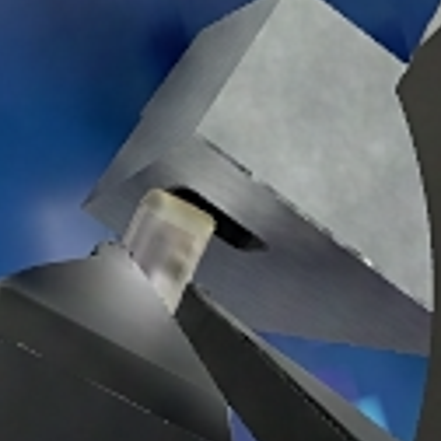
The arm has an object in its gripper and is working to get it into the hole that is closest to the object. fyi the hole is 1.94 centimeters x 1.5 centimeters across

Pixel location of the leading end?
(181, 204)
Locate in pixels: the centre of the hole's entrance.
(213, 220)
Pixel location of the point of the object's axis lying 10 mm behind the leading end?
(158, 252)
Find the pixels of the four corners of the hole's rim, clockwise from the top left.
(161, 195), (185, 184), (270, 247), (237, 251)
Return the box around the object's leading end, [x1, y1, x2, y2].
[144, 181, 220, 224]
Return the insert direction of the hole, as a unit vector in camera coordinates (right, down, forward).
[0.52, -0.75, 0.42]
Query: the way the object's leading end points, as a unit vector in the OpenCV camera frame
[0.42, -0.81, 0.42]
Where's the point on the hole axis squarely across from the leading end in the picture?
(210, 224)
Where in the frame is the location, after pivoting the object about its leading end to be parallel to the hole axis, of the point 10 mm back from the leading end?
(153, 249)
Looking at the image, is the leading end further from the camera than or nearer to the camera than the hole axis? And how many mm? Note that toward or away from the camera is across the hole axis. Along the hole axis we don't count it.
Unclear from this view: probably between 3 mm nearer and 7 mm further. A closer look or another angle would help.
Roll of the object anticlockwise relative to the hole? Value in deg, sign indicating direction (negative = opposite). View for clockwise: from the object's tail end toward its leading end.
6.6
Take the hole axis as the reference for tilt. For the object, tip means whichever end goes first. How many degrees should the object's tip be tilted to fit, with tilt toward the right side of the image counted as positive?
6.6°
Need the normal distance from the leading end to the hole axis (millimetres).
7 mm
